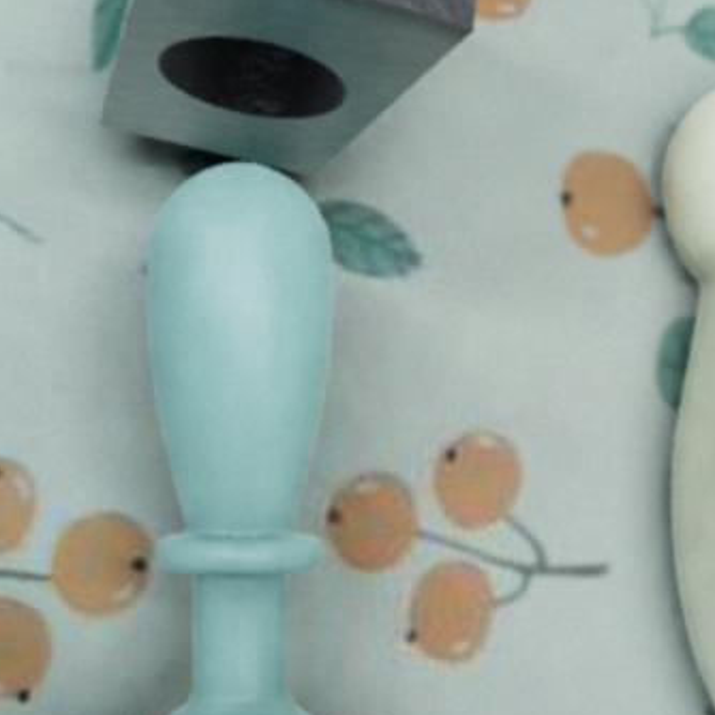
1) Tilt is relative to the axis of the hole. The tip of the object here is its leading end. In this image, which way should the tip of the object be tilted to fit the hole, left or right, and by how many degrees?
Right, 10 degrees

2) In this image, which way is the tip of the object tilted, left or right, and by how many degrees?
Left, 10 degrees

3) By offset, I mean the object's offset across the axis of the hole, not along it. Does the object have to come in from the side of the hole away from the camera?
Yes

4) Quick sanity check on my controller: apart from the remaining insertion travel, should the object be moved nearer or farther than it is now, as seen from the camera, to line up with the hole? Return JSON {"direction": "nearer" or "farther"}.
{"direction": "nearer"}

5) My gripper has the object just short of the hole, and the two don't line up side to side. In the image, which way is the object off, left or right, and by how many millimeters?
Right, 0.9 mm

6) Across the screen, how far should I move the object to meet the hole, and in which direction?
0.9 mm to the left

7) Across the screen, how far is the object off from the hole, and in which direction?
0.9 mm to the right
